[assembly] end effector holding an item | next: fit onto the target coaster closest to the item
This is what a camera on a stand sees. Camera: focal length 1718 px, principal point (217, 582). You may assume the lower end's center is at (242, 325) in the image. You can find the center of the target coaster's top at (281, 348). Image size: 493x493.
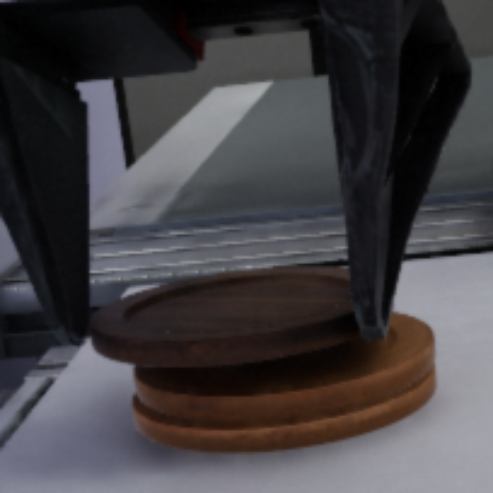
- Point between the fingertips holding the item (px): (206, 325)
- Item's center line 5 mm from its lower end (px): (240, 309)
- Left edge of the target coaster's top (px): (130, 368)
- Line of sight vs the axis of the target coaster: 75°
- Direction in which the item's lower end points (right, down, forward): [0.12, 0.92, 0.37]
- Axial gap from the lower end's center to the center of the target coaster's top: 7.8 mm
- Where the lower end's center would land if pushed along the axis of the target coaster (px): (245, 350)
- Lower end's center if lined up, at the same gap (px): (278, 323)
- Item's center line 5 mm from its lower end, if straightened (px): (240, 309)
